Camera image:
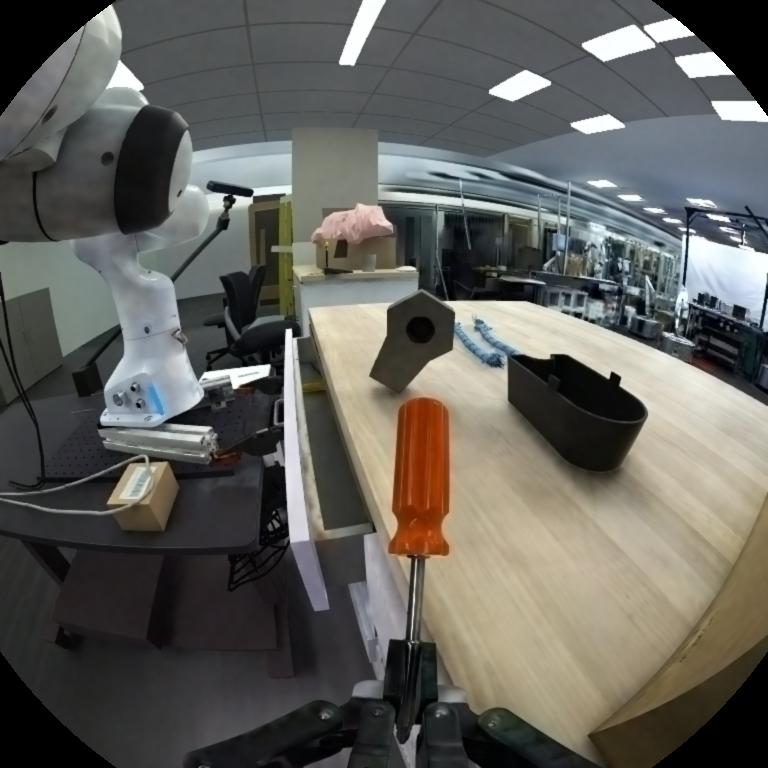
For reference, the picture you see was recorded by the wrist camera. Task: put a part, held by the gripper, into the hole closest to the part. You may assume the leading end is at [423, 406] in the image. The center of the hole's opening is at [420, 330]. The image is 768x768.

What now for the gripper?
Tilt the part's rear end 32° toward the top of the picture, pivoting on its leading end. Move the part 2 mm to the left and 4 mm toward the bottom of the picture. Then slide it straight in.
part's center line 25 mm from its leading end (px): [422, 445]
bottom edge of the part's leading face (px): [422, 417]
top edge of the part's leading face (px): [424, 395]
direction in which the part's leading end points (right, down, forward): [0.08, -0.83, 0.56]

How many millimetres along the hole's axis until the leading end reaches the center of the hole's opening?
Can't tell exactly from nearly end-on: probably 170 to 208 mm. A side view would settle it.
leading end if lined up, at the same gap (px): [419, 412]
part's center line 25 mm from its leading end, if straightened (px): [423, 429]
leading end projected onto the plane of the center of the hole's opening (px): [422, 327]
